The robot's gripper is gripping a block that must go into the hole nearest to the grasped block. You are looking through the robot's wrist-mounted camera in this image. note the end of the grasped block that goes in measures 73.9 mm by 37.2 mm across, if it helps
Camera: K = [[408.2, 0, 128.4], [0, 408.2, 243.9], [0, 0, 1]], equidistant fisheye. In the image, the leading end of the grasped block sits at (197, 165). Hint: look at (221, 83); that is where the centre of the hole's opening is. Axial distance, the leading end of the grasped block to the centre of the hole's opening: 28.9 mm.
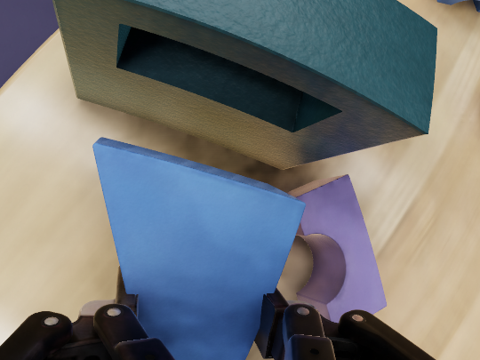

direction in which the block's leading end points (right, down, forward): [0.25, -0.92, -0.29]
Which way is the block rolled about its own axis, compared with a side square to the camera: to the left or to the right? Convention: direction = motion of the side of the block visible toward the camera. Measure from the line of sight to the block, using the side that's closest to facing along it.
right
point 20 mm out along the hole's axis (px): (206, 135)
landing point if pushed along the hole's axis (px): (219, 93)
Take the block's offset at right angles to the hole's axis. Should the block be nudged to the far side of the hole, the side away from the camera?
No
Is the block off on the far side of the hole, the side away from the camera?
Yes
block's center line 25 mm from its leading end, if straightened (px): (176, 231)
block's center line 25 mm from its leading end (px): (177, 230)
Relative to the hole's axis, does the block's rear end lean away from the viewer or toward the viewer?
away
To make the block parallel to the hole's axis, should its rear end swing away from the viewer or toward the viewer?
toward
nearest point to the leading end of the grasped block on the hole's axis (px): (198, 159)
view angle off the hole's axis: 67.3 deg
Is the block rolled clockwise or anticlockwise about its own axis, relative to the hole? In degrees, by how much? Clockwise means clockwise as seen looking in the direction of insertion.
1.9 deg clockwise
